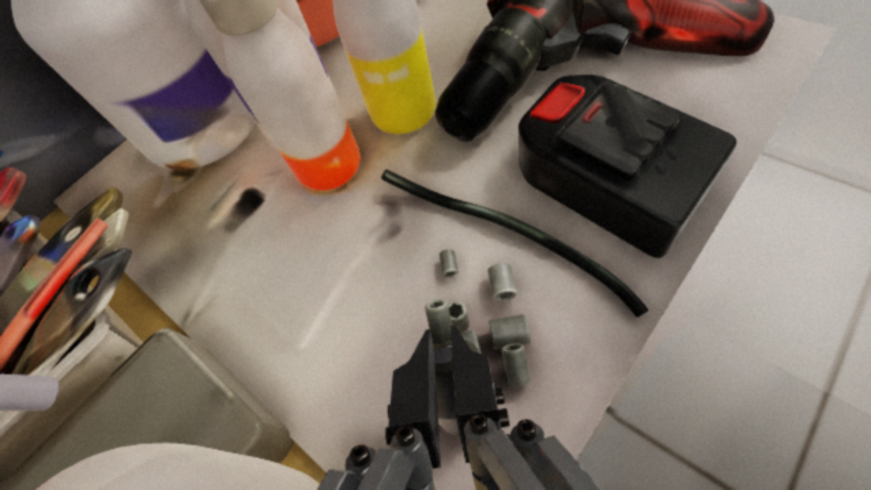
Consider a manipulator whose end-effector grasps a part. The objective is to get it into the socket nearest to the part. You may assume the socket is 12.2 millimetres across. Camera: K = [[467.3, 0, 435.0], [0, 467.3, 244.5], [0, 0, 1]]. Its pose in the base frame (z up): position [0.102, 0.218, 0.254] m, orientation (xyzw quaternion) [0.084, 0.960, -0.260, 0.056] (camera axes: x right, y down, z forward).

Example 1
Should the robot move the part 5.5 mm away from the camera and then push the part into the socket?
No. That move goes the wrong way. Tilt the part's back end 2° away from the camera, pivoting on its leading end. Shift the part 5.5 mm toward the camera. Then push it straight in.
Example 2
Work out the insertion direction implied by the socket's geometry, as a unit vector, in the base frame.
[0.00, 0.69, -0.72]
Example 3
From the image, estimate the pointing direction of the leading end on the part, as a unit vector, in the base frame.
[0.02, 0.66, -0.75]
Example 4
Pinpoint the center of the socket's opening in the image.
(446, 354)
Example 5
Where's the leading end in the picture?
(443, 338)
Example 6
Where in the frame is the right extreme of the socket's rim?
(460, 351)
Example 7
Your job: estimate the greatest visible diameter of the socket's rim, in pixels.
29 px
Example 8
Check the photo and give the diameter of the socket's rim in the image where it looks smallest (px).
15 px
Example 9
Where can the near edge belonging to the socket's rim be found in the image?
(447, 361)
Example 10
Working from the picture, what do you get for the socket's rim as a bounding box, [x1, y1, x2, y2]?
[431, 347, 460, 362]
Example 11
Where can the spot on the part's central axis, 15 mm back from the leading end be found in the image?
(436, 307)
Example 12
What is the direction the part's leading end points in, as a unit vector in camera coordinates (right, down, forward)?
[0.18, 0.93, 0.31]
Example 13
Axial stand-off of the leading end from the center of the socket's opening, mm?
4.6 mm
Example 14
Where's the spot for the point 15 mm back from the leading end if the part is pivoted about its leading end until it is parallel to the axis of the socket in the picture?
(436, 306)
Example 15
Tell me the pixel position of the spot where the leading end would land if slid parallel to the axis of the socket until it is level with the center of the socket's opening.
(445, 348)
